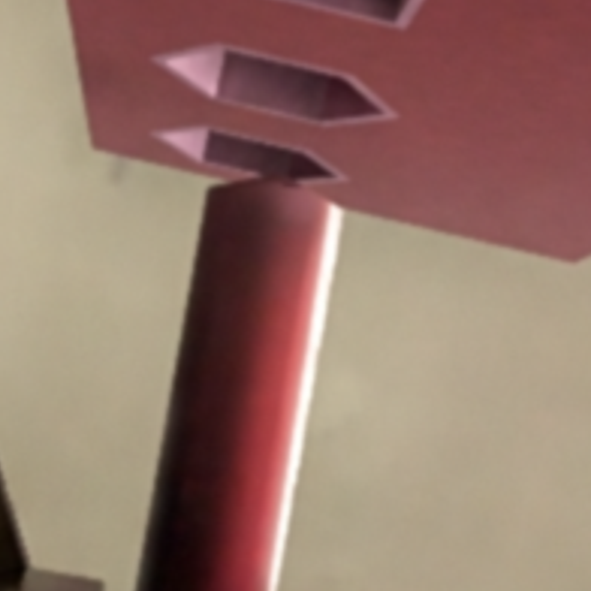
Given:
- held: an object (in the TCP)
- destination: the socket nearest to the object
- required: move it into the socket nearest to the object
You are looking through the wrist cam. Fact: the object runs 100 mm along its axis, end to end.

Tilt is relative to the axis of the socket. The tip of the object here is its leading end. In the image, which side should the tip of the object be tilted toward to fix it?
Right
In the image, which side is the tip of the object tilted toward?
Left
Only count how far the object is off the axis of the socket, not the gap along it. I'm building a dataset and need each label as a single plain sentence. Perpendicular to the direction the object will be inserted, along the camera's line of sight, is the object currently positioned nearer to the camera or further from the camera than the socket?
It is positioned further from the camera.
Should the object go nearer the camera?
Yes
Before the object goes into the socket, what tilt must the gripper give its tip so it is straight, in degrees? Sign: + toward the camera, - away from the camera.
+2.7°
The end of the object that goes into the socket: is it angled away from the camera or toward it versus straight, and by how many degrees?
Away from the camera, 2.7°
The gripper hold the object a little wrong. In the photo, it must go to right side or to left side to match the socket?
Left side
